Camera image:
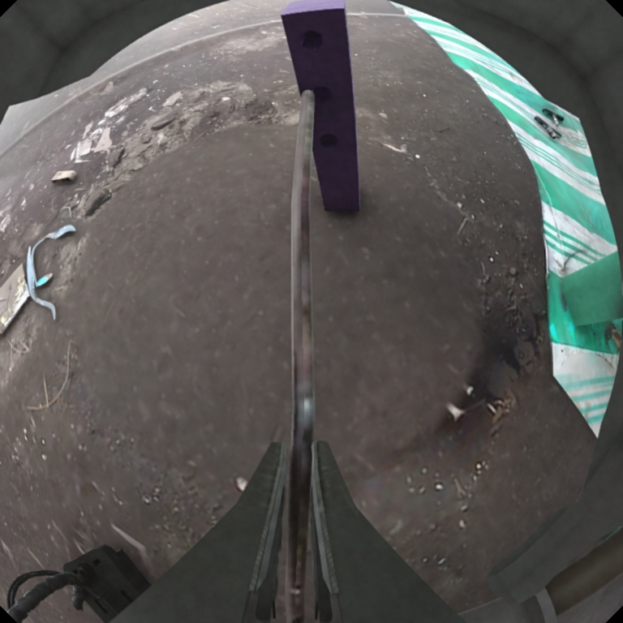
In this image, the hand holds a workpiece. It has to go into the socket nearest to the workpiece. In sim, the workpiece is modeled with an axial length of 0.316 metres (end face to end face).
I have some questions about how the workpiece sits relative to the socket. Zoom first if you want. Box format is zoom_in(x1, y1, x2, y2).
zoom_in(260, 50, 360, 150)
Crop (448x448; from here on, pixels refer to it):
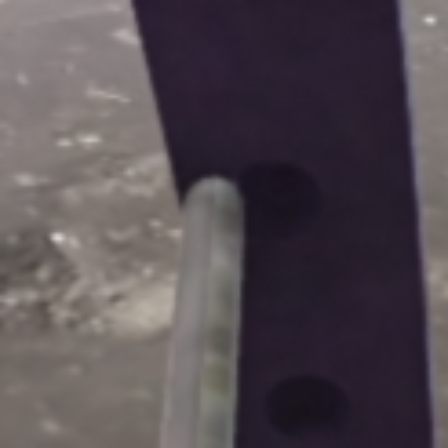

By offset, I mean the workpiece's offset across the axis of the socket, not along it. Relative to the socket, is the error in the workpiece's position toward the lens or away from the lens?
Toward the lens
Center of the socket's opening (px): (274, 202)
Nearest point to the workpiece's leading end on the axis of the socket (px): (272, 210)
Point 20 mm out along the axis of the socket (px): (263, 281)
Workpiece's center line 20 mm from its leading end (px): (210, 286)

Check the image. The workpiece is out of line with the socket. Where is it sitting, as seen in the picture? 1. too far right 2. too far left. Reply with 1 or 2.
2

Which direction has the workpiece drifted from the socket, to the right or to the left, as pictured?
It has drifted to the left.
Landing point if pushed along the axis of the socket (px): (216, 185)

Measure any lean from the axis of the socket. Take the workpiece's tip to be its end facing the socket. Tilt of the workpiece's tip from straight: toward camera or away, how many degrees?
Toward, 5°

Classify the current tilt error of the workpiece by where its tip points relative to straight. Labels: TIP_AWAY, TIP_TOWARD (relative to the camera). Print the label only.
TIP_TOWARD
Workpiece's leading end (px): (214, 193)

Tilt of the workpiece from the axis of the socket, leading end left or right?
Left

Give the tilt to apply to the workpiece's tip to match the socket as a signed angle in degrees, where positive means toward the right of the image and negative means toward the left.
+4°
